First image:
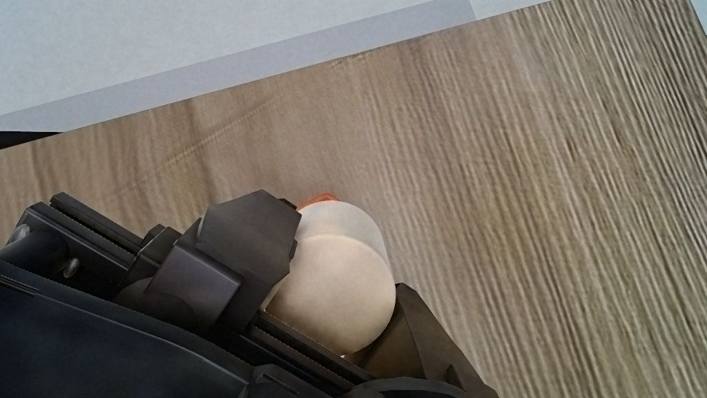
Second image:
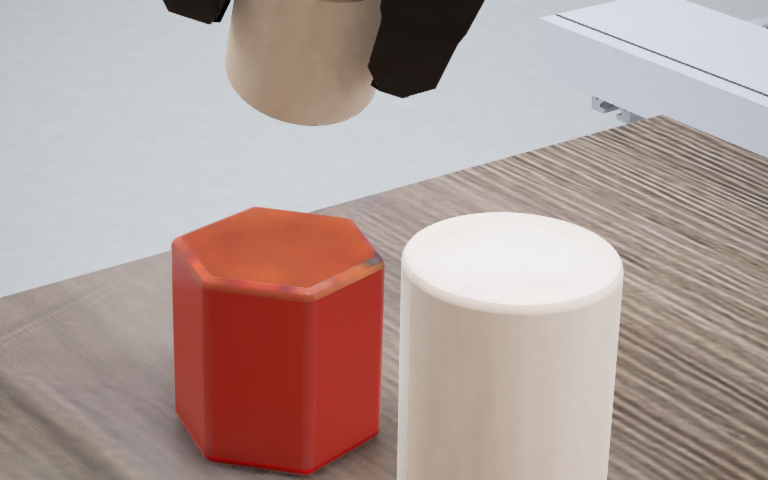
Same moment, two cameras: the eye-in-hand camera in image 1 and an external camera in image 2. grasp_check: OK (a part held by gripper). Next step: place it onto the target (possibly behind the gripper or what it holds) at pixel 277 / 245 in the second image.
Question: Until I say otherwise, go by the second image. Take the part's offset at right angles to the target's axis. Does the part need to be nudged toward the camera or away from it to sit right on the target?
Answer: Away from it

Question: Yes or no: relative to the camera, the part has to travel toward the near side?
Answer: No

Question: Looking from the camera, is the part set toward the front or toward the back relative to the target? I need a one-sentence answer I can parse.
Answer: It is set toward the front.

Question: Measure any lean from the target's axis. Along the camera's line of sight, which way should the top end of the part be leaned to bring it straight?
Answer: Away from the camera

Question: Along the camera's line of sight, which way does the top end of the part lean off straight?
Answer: Toward the camera

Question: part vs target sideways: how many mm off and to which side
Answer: 4.4 mm, right

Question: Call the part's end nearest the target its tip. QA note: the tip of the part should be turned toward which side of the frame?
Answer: Right
